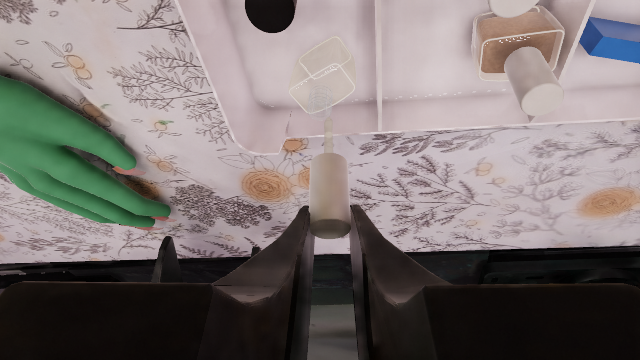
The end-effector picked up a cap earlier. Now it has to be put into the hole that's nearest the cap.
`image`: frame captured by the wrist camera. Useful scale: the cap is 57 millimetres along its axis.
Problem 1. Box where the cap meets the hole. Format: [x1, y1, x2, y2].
[270, 90, 370, 190]
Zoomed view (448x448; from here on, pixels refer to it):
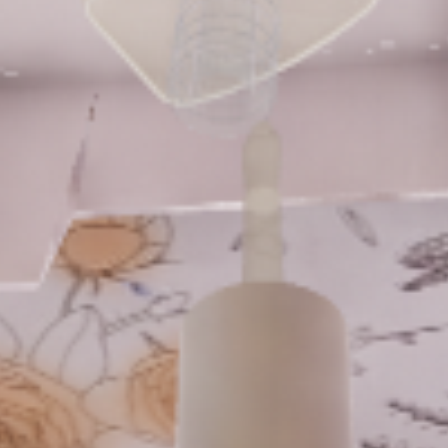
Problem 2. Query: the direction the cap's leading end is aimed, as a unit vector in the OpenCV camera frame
[0.00, -0.80, 0.60]
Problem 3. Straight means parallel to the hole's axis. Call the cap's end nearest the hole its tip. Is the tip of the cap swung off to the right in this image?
No.
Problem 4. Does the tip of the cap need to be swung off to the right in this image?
Yes.
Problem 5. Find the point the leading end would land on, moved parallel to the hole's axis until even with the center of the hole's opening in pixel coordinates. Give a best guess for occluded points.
(263, 99)
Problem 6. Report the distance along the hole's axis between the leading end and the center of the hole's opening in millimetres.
4.6 mm
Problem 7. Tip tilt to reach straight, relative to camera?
3° away from the camera.
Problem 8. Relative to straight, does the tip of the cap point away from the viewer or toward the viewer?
toward
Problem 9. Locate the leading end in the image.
(261, 128)
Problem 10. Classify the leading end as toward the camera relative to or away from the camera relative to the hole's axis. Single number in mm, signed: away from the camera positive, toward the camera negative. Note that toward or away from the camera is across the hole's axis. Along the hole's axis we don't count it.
-0.6
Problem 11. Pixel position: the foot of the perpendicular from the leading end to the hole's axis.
(217, 128)
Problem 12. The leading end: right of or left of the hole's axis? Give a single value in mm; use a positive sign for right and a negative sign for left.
+4.4
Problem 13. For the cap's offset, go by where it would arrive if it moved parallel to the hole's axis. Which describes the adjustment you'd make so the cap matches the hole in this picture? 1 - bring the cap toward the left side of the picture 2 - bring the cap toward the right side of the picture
1
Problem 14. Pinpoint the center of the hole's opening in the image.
(220, 99)
